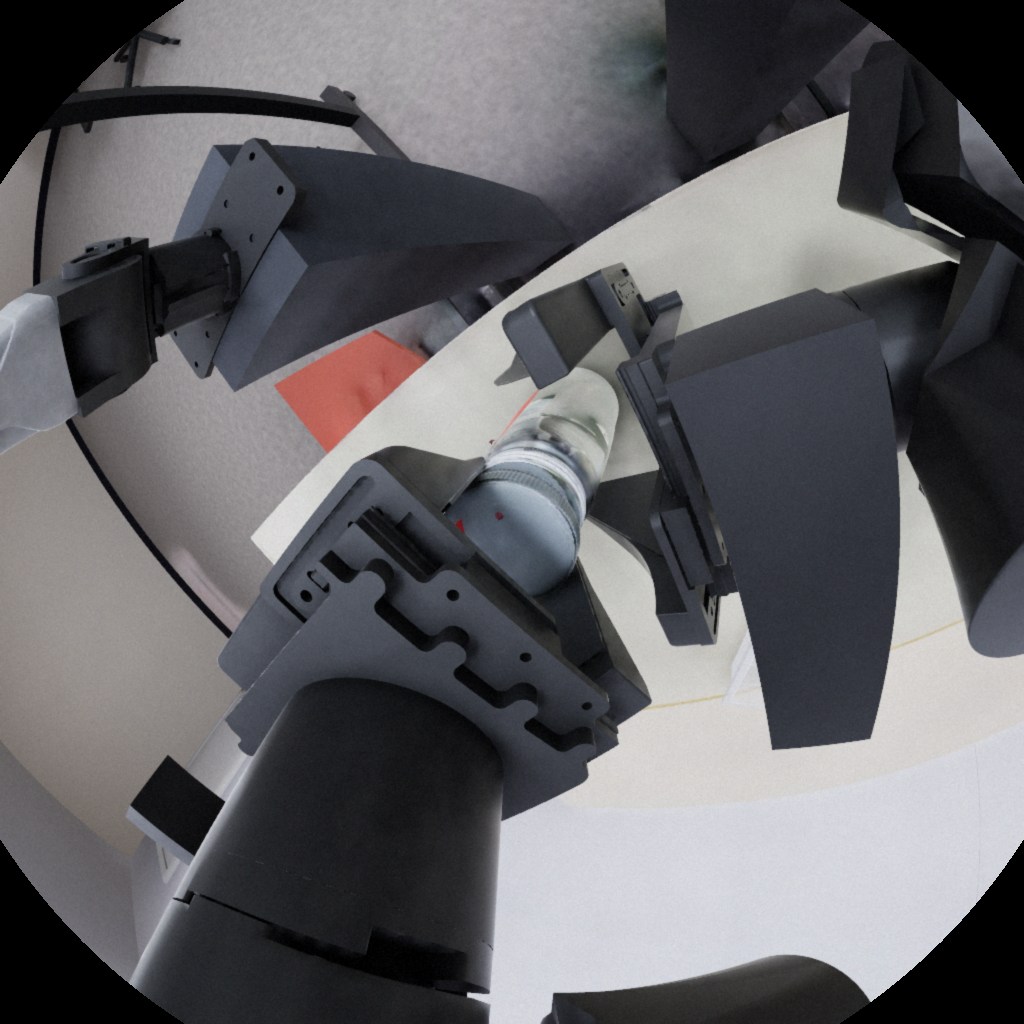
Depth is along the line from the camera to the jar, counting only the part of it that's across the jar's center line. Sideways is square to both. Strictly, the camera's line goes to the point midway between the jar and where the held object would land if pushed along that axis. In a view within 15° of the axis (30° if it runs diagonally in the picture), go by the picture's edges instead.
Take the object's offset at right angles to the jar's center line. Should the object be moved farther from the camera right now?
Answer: No

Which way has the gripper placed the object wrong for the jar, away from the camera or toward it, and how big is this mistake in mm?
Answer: Away from the camera, 6.2 mm.

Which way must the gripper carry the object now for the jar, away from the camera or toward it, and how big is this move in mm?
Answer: Toward the camera, 6.2 mm.

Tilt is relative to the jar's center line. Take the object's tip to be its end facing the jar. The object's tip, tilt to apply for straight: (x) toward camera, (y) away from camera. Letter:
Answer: x

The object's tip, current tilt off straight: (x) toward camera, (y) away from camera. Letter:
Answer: y

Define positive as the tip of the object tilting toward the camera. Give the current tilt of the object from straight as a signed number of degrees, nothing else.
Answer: -10
